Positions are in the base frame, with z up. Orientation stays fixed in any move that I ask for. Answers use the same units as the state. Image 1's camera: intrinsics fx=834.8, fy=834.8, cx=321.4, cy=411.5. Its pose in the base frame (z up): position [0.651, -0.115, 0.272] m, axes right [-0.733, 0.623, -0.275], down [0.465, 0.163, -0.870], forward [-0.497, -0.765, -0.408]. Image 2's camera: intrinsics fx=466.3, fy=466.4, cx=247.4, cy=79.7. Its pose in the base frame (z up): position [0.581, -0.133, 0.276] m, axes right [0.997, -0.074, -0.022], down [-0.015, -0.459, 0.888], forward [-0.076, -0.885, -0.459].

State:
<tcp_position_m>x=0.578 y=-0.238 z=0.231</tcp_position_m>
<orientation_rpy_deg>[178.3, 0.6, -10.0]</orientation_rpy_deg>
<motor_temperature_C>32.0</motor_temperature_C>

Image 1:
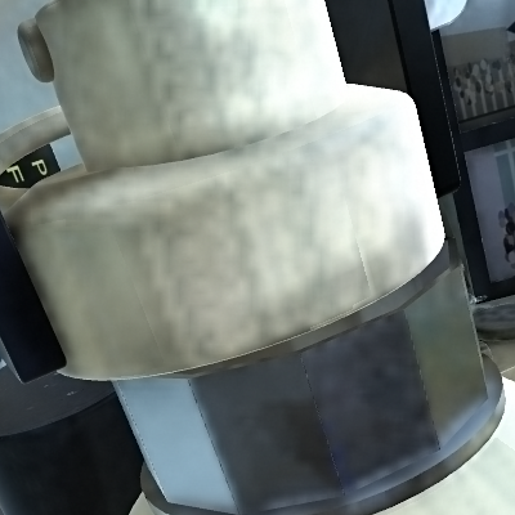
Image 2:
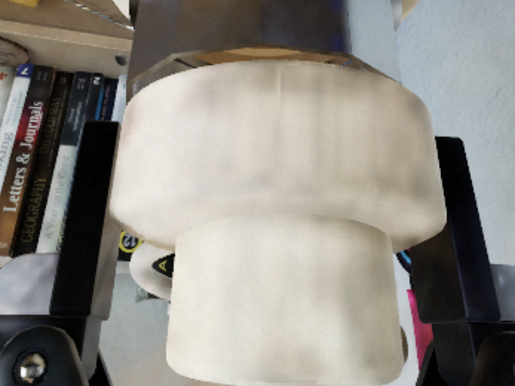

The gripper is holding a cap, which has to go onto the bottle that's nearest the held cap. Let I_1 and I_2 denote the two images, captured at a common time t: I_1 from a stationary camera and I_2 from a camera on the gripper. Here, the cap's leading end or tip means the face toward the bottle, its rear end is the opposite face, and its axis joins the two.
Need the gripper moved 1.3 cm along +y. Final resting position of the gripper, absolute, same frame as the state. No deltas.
x=0.578 y=-0.225 z=0.231
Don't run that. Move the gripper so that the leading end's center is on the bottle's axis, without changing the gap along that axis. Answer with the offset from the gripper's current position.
x=-0.003 y=0.005 z=0.000
